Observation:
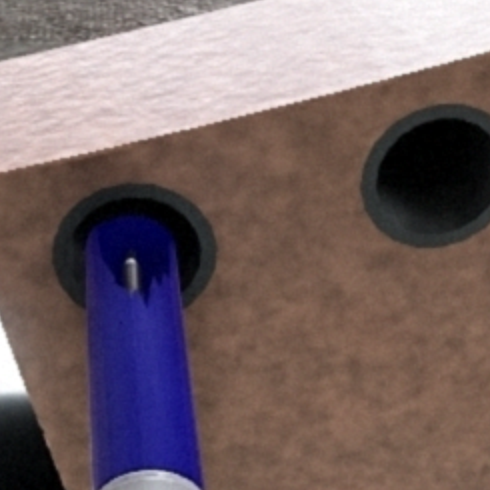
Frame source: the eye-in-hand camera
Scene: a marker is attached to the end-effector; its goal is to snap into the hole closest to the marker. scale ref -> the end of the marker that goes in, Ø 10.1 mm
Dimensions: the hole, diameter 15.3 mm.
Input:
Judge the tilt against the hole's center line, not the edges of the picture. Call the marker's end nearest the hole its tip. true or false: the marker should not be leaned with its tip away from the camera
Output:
false
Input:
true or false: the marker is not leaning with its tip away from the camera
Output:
true
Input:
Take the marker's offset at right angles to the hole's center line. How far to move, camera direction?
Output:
2.3 mm away from the camera.
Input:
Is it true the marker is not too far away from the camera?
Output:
Yes
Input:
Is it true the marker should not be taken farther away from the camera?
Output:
No
